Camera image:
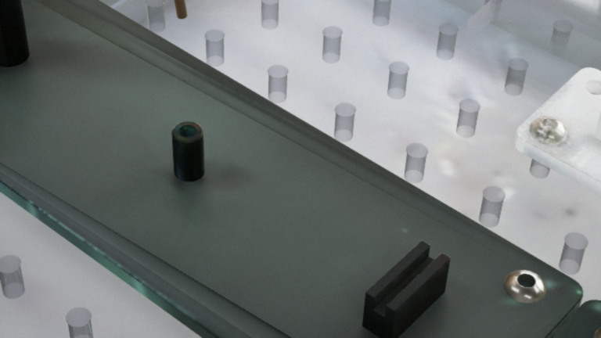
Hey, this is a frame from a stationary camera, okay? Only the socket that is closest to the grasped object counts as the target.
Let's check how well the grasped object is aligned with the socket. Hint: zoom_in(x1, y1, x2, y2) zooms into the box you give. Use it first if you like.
zoom_in(110, 0, 290, 180)
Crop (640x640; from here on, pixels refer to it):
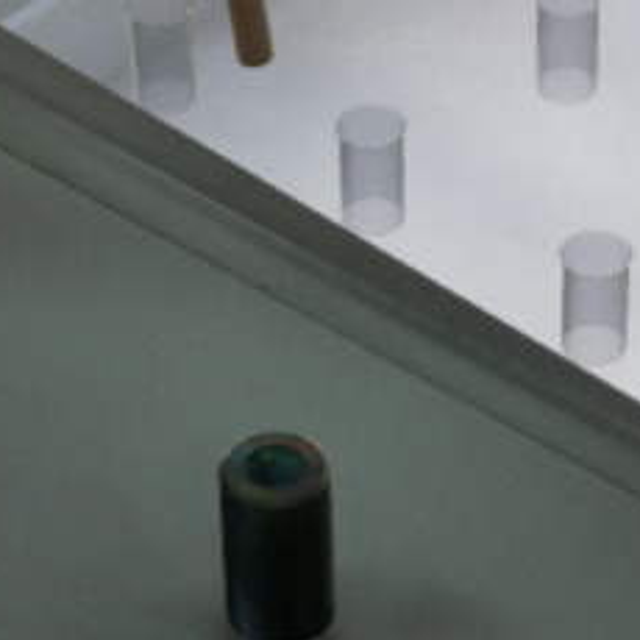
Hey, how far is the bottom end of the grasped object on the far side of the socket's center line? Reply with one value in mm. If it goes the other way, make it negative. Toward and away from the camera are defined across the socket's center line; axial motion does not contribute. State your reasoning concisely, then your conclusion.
Lower end at (256, 60), socket at (274, 466)
Gap along the axis ≈ 34.4 mm
Pushed straight in, it lands at (274, 450)
Its miss has a component of 15.7 px farther from the camera
Scale that way ≈ 9.45 px/mm
Offset = 15.7 / 9.45 = 1.7 mm
So: 1.7
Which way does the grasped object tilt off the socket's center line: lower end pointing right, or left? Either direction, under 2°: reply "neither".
right
